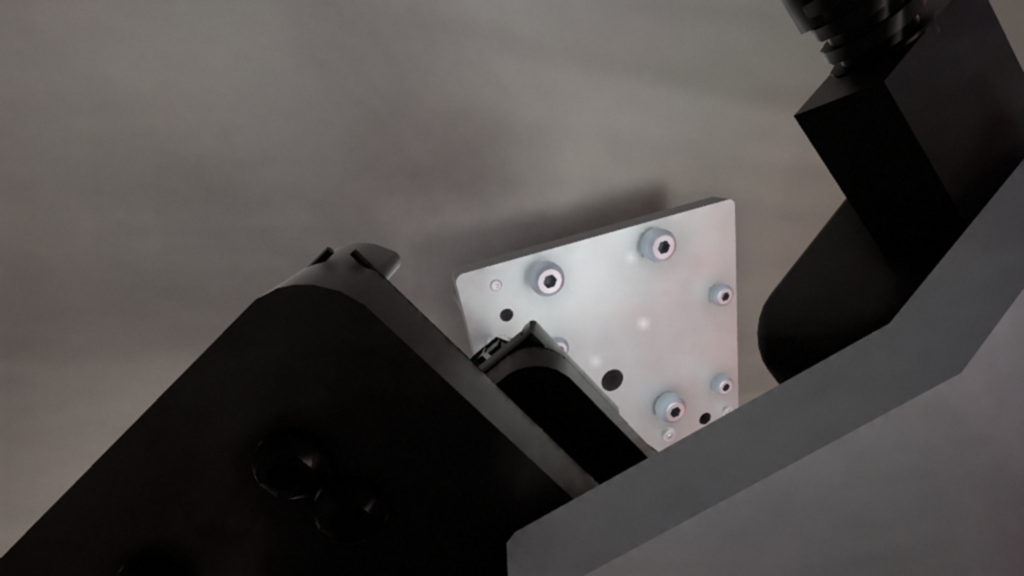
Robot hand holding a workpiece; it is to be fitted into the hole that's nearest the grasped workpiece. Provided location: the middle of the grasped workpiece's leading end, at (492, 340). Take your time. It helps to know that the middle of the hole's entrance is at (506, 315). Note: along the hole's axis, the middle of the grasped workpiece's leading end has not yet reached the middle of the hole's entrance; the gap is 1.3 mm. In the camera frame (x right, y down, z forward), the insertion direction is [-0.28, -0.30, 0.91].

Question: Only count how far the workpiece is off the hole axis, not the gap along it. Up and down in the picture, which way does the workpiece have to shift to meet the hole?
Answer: Up
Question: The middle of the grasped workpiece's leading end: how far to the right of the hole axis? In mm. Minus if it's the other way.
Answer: -6
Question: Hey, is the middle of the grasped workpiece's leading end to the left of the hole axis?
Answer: yes
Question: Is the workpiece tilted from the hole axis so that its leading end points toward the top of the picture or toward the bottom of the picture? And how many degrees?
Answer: Unclear from this view: probably between 34° up and 18° down. I'd look again from closer, or from another side.
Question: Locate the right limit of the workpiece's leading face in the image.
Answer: (497, 339)
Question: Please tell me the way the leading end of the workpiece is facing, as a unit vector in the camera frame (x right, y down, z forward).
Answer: [-0.18, -0.15, 0.97]
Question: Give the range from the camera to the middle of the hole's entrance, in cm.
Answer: 16.4 cm
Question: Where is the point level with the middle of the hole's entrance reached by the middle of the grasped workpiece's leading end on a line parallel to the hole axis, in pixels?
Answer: (491, 338)
